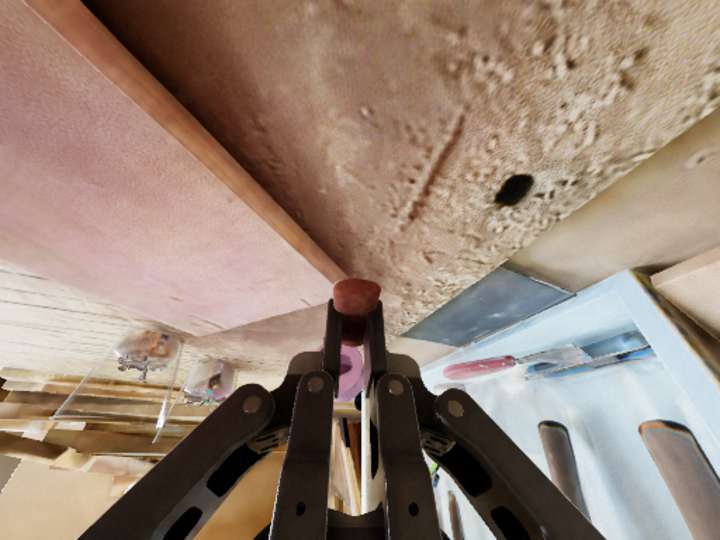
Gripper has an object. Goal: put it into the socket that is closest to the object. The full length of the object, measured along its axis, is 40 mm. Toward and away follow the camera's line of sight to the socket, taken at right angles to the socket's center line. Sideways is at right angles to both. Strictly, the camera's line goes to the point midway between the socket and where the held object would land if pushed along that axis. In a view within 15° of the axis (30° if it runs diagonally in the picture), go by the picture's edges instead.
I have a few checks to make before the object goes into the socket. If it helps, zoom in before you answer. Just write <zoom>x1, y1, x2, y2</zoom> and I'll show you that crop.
<zoom>270, 260, 440, 430</zoom>
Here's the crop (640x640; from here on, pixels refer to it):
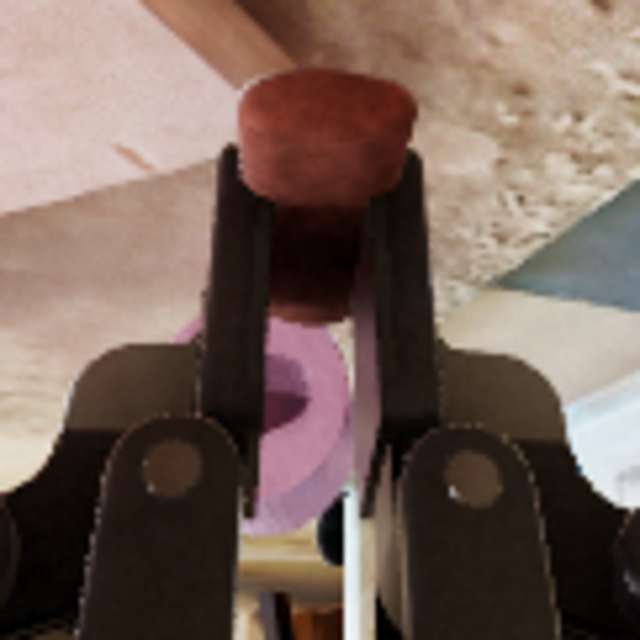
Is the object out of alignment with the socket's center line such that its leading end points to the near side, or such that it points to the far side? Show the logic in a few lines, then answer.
Leading end at (307, 290)
30 mm back along its center line: (322, 157)
If it were straight, that would be at (284, 187)
The difference has a component of 18.0 px to the far side
At about 7.63 px/mm, that's 18.0 / 7.63 = 2.4 mm
Its rear end leans asin(2.4 / 30) = 5° that way, so its leading end points to the near side
Answer: near side
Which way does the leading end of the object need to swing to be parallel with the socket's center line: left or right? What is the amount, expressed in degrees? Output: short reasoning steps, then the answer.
Leading end at (307, 290)
30 mm back along its center line: (322, 157)
If it were straight, that would be at (284, 187)
The difference has a component of 46.6 px right
At about 8.66 px/mm, that's 46.6 / 8.66 = 5.4 mm
Its rear end leans asin(5.4 / 30) = 10° that way, so its leading end points left
Answer: right, 10 deg
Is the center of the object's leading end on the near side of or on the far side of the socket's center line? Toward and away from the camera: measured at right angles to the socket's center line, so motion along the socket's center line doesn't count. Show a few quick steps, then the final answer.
Leading end at (307, 290), socket at (248, 393)
Gap along the axis ≈ 58.3 mm
Pushed straight in, it lands at (335, 412)
Its miss has a component of 50.6 px to the near side
Scale that way ≈ 5.35 px/mm
Offset = 50.6 / 5.35 = 9.5 mm
Answer: near side
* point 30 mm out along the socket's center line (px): (223, 337)
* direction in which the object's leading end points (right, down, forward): [-0.08, 0.70, 0.71]
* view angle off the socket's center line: 19 deg
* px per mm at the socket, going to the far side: 5.2
